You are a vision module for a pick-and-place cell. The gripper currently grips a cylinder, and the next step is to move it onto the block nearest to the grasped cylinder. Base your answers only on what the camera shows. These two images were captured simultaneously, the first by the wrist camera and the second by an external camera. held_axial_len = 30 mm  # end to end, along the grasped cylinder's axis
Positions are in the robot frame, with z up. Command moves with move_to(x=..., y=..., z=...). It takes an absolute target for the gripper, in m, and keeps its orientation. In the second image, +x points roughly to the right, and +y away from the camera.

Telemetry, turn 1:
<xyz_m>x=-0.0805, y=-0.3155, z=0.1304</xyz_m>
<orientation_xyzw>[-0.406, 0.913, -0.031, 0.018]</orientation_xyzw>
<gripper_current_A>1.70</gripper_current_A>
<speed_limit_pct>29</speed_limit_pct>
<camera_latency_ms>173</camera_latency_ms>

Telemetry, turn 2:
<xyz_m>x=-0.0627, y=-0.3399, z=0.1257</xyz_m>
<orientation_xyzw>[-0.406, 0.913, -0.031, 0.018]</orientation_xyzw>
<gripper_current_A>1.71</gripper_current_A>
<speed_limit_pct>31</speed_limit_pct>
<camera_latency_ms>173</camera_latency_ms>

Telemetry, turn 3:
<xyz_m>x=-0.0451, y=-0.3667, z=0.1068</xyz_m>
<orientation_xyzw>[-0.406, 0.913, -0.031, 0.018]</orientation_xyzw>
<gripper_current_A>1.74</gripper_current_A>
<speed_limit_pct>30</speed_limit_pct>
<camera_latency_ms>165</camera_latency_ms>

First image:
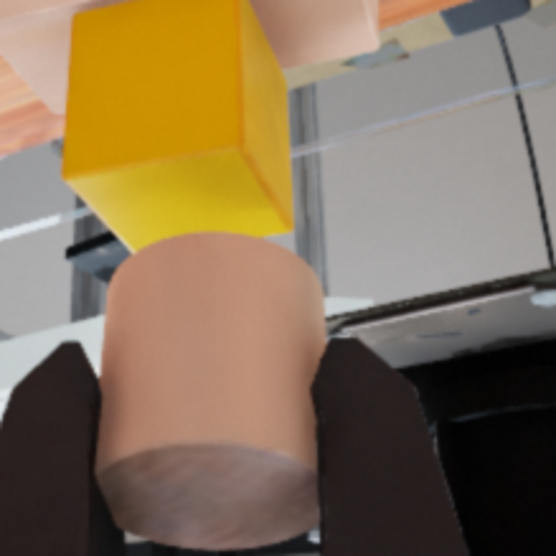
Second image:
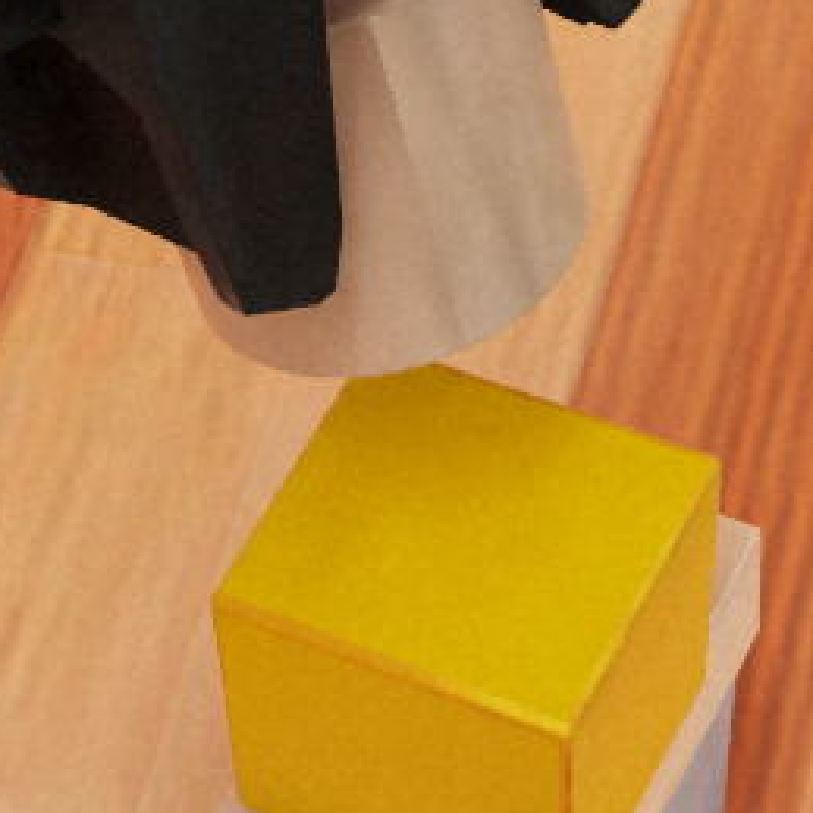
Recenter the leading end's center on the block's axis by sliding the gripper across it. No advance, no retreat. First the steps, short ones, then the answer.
Now at x=-0.0451, y=-0.3667, z=0.1068
Move by x=0.0042, y=-0.0115, z=0.0000
x: -0.0451 + 0.0042 = -0.0409
y: -0.3667 - 0.0115 = -0.3782
z: 0.1068 + 0.0000 = 0.1068
Answer: move_to(x=-0.0409, y=-0.3782, z=0.1068)
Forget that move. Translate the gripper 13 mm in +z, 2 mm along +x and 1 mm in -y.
move_to(x=-0.0431, y=-0.3677, z=0.1198)
